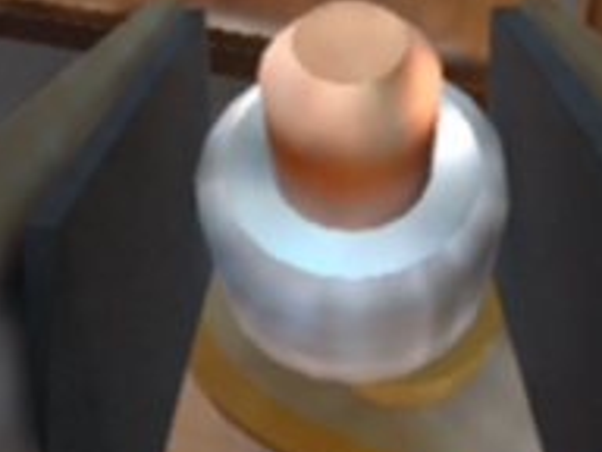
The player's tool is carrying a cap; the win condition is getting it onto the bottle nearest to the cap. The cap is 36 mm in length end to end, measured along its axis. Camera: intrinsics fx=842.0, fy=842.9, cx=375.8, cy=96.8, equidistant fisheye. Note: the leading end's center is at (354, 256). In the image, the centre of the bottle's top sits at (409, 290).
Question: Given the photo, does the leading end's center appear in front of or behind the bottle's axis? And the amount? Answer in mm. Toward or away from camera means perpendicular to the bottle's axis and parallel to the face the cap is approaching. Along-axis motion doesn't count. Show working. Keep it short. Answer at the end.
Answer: Leading end at (354, 256), bottle at (409, 290)
Gap along the axis ≈ 14.5 mm
Pushed straight on, it lands at (355, 296)
Its miss has a component of 9.1 px toward the viewer
Scale that way ≈ 7.19 px/mm
Offset = 9.1 / 7.19 = 1.3 mm
So: in front, 1.3 mm
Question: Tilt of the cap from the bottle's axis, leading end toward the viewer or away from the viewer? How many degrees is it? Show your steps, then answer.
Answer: If it were straight, the cap would be seen about 22° from end-on
It's seen about 28° from end-on
Its rear end leans 28 - 22 = 6° away from the viewer, so its leading end points toward the viewer
So: toward, 6°
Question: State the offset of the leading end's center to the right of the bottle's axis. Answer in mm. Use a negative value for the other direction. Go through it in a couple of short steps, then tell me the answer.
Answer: Leading end at (354, 256), bottle at (409, 290)
Gap along the axis ≈ 14.5 mm
Pushed straight on, it lands at (355, 296)
Its miss has a component of 53.1 px to the left
Scale that way ≈ 7.66 px/mm
Offset = 53.1 / 7.66 = 6.9 mm
So: -6.9
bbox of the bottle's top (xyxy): [313, 204, 503, 383]
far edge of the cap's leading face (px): (363, 146)
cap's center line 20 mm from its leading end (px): (352, 156)
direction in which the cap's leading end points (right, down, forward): [-0.01, 0.63, 0.78]
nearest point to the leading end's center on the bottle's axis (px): (415, 249)
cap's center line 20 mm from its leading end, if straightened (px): (352, 177)
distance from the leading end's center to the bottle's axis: 7.0 mm
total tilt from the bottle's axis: 7°
